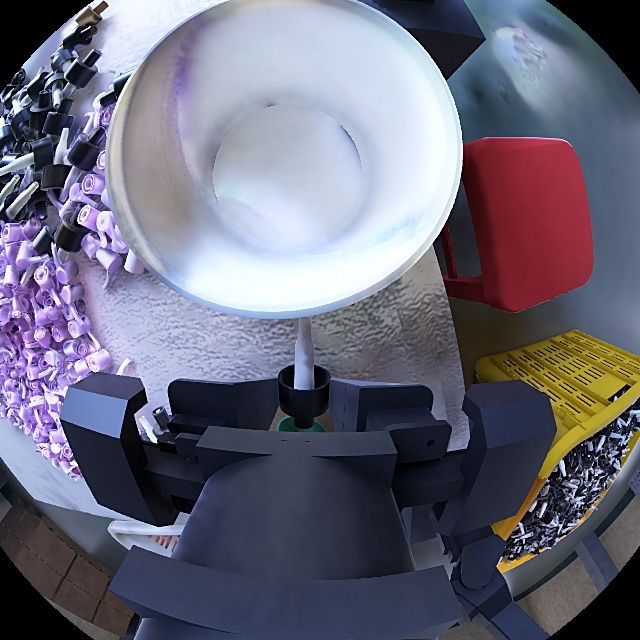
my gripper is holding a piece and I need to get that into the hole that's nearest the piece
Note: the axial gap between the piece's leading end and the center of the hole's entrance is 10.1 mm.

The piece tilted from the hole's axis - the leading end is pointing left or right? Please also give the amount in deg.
Right, 12°

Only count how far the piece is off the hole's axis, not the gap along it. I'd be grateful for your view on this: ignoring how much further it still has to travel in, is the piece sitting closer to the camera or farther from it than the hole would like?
closer

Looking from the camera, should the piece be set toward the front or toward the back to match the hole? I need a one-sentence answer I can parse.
It should be set toward the back.

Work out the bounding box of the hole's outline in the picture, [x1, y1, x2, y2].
[278, 416, 326, 449]

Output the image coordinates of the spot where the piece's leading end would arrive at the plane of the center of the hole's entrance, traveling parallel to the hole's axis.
(300, 433)

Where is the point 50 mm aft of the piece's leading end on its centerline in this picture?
(304, 353)

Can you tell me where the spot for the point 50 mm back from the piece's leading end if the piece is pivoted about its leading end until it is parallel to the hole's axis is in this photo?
(323, 354)

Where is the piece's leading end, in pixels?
(303, 422)

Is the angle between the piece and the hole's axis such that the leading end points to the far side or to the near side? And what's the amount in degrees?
Far side, 3°

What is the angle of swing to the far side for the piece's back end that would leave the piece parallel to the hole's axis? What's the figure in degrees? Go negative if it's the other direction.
3

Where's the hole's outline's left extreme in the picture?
(279, 424)

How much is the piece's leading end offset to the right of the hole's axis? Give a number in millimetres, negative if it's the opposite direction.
-1

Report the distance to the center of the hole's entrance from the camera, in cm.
18.5 cm

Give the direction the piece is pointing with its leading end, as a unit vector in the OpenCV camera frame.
[-0.04, 0.94, 0.33]

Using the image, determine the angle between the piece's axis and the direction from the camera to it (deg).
49°

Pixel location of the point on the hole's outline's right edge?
(326, 438)
